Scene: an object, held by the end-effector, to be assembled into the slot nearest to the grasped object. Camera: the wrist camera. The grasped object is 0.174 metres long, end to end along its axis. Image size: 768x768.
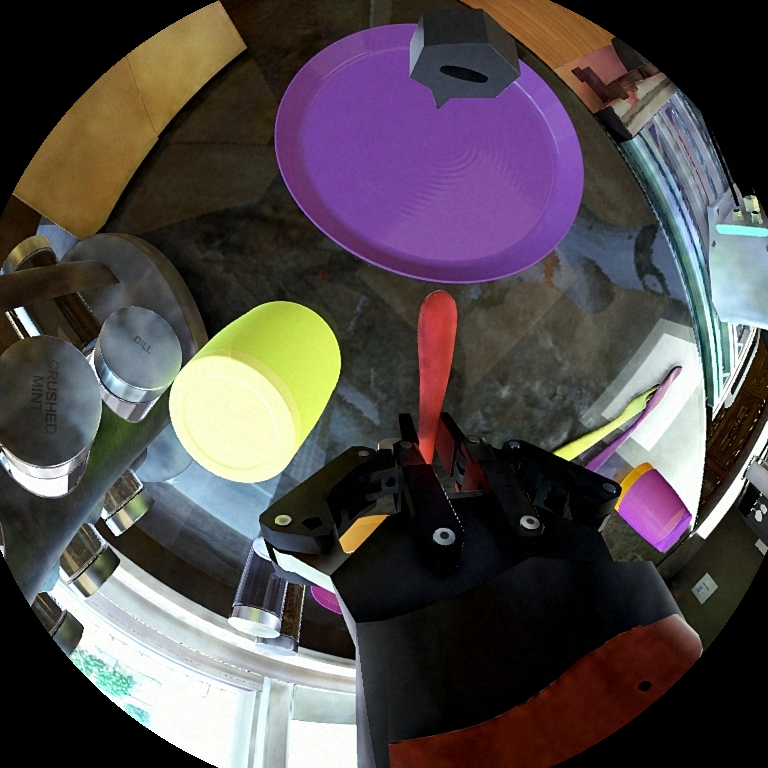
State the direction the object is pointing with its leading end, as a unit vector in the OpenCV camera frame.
[0.02, -0.84, -0.54]

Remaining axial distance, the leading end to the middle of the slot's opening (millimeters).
117.8 mm

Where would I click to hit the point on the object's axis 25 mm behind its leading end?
(435, 341)

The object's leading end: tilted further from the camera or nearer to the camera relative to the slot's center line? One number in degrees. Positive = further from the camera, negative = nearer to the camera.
-10.7

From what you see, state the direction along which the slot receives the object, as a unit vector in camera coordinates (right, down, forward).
[0.03, -0.93, -0.37]

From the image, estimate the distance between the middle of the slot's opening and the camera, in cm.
17.3 cm

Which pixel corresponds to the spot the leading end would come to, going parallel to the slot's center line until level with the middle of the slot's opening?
(444, 72)

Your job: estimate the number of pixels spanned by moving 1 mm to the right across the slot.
2.0

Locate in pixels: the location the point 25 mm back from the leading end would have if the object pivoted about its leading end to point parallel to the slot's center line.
(436, 344)

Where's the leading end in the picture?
(440, 290)
